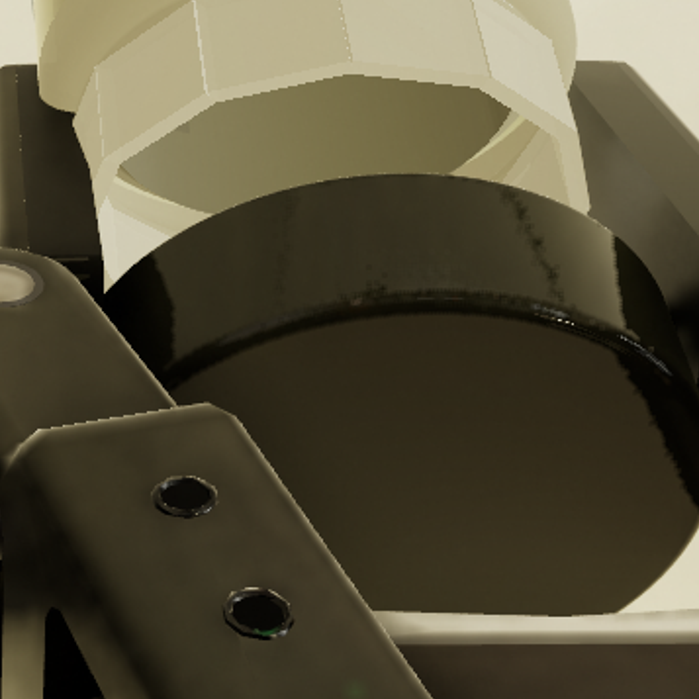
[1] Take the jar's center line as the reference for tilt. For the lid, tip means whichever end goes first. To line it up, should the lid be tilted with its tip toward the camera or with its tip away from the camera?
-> Tilt it 10° with its tip toward the camera.

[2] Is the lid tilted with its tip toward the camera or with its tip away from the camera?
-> It's tilted 10° with its tip away from the camera.

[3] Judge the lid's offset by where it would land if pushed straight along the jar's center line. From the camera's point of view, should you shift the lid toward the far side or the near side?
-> The near side
